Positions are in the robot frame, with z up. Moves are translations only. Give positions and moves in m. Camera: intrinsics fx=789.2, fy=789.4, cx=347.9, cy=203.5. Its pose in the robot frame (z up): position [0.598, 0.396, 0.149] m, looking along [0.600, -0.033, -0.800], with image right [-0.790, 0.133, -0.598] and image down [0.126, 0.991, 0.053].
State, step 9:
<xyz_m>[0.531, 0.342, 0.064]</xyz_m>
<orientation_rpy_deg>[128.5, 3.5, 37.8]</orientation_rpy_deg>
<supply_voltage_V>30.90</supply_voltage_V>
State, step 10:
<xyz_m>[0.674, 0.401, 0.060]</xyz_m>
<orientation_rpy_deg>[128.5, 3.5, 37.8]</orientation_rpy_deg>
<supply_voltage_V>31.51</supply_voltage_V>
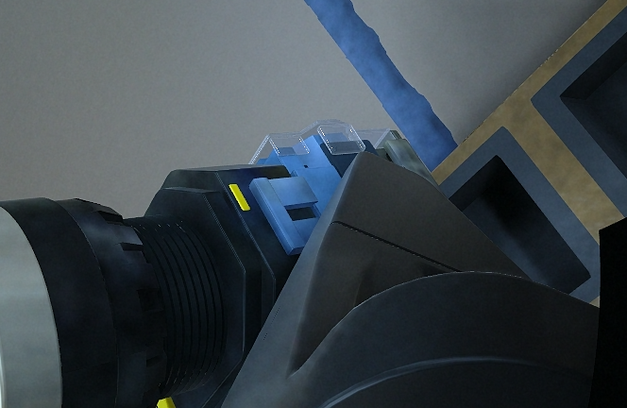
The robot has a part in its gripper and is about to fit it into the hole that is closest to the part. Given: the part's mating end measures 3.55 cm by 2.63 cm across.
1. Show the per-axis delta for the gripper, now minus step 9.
[0.143, 0.059, -0.004]

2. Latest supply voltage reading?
31.51 V

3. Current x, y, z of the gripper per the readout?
[0.674, 0.401, 0.060]

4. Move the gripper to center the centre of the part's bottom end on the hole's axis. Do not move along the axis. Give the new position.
[0.674, 0.407, 0.060]
